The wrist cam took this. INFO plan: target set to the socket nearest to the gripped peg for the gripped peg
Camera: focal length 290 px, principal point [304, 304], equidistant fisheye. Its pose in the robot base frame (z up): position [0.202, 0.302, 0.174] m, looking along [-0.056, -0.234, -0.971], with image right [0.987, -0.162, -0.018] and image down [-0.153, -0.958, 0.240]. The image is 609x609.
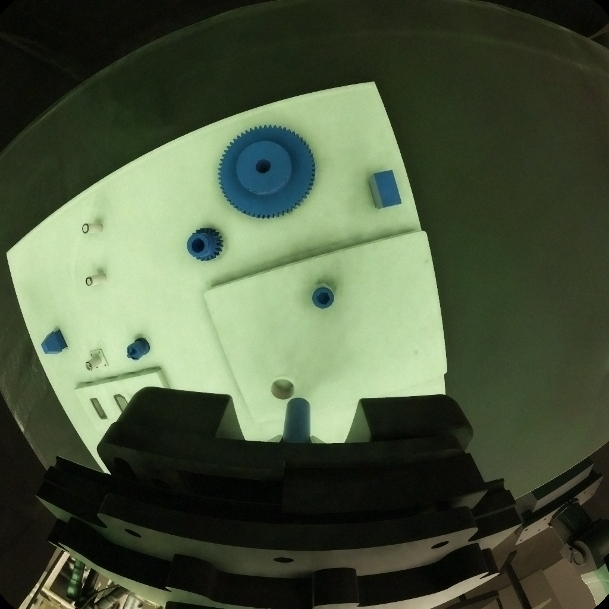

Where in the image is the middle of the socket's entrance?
[282, 389]

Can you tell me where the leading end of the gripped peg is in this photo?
[298, 407]

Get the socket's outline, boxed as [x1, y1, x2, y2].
[270, 379, 294, 399]

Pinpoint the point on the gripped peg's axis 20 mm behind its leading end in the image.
[297, 424]

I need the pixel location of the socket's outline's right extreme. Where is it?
[294, 390]

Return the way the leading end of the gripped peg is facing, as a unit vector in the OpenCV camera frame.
[0.02, -0.22, 0.97]

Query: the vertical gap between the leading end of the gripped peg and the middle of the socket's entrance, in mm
15

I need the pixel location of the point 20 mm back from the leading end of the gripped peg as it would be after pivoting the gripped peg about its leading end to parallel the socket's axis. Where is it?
[297, 425]

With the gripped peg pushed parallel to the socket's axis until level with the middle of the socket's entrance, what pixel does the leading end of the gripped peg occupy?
[299, 395]

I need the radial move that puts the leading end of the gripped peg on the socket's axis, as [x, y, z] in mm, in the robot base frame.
[-10.8, 6.6, 0.0]

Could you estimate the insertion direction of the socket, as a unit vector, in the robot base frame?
[0.00, 0.00, -1.00]

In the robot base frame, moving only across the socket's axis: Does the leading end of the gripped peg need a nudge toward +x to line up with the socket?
No

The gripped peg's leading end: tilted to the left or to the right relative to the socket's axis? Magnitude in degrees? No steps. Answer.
0.0 deg

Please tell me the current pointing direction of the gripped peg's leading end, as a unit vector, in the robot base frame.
[-0.01, -0.02, -1.00]
